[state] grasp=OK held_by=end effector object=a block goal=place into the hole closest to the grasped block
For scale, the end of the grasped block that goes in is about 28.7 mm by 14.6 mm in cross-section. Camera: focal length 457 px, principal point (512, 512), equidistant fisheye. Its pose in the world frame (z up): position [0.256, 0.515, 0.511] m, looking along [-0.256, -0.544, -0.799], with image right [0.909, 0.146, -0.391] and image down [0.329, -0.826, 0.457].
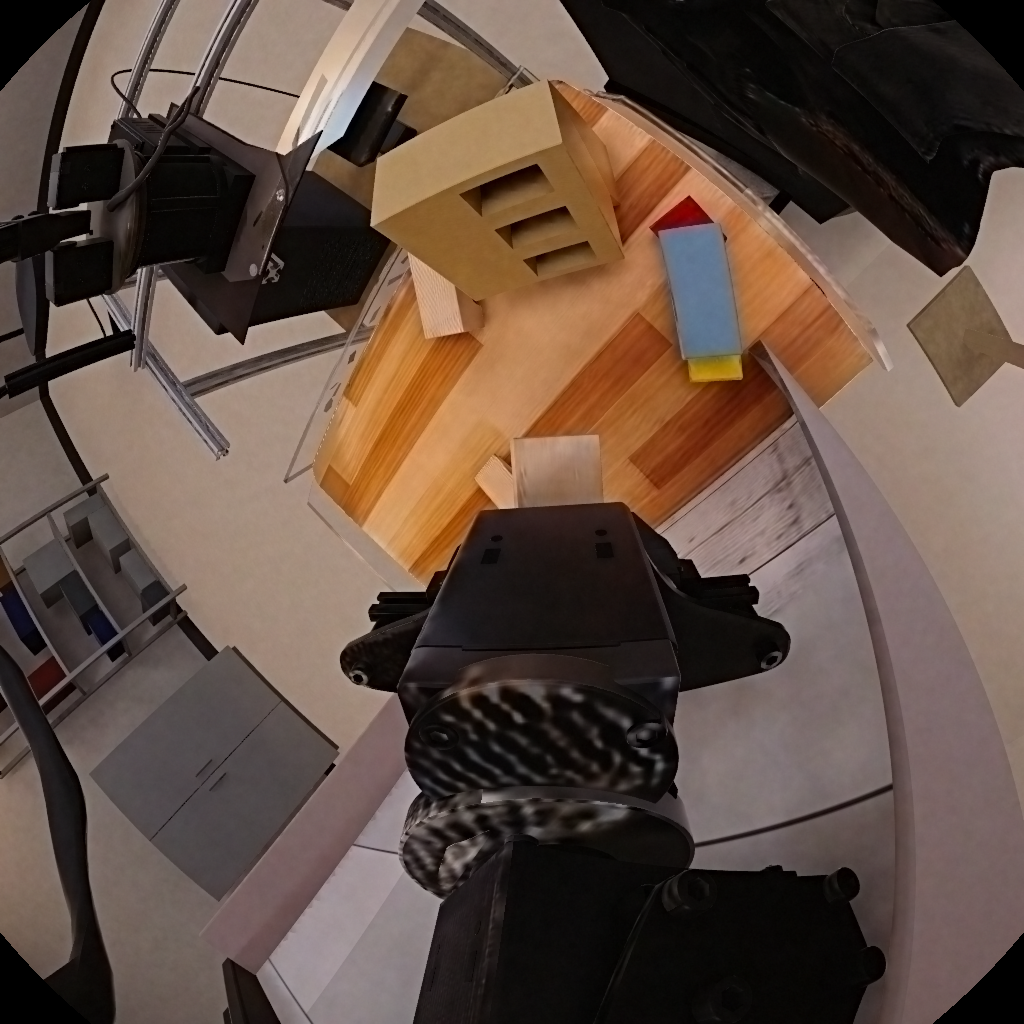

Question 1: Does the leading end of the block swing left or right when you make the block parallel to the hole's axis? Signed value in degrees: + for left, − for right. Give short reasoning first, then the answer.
Leading end at (553, 437)
20 mm back along its center line: (557, 495)
If it were straight, that would be at (558, 495)
The difference has a component of 1.0 px left
At about 2.95 px/mm, that's 1.0 / 2.95 = 0.3 mm
Its back end leans asin(0.3 / 20) = 1° that way, so its leading end points right
Answer: 1
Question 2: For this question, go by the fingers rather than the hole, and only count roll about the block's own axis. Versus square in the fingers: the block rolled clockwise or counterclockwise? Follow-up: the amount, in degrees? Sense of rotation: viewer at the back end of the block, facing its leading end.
12° clockwise
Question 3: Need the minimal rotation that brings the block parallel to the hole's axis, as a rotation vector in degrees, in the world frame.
[-6, -1, 3]
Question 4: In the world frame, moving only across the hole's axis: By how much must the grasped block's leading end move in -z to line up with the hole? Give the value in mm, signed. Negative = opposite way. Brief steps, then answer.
Move right ≈ 3.1 mm, along [0.90, 0.27, -0.33]
Move away from the camera ≈ 2.7 mm, along [-0.13, -0.56, -0.82]
z: 3.1 × -0.33 + 2.7 × -0.82 = -3.2 mm
Answer: 3.2
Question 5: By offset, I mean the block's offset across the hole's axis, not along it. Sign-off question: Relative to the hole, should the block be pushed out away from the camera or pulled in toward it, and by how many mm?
Out away from the camera, 2.7 mm
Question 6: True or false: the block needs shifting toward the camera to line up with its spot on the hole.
False
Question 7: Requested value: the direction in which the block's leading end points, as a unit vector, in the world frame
[-0.38, 0.85, -0.37]
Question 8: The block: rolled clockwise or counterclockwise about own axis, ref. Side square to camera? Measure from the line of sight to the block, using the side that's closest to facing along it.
Clockwise
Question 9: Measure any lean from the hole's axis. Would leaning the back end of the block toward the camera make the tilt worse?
No
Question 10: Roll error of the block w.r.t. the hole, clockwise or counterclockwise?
Clockwise
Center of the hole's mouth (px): (537, 228)
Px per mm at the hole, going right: 2.4
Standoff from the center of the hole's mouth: 90.4 mm
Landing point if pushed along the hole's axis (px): (529, 225)
